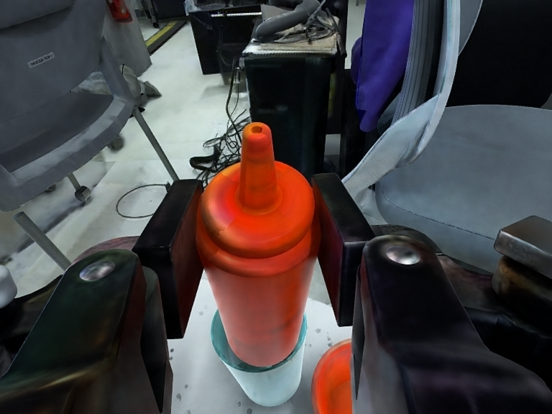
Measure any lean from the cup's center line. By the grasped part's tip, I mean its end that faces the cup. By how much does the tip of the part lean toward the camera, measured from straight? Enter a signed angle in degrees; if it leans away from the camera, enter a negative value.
-14°
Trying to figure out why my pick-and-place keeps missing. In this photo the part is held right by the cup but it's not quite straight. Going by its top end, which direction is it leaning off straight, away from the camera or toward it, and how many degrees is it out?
Toward the camera, 14°
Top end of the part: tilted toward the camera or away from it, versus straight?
Toward
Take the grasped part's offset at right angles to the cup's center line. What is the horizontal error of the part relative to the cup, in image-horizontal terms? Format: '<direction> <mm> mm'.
right 2 mm
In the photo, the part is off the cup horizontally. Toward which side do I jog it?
The left side
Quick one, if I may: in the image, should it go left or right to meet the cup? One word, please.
left
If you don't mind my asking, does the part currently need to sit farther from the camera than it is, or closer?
farther
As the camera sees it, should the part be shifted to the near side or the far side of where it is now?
the far side
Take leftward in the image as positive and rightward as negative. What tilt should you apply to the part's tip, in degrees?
-4°
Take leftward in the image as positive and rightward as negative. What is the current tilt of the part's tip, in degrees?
4°
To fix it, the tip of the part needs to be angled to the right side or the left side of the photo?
It needs to be angled to the right side.
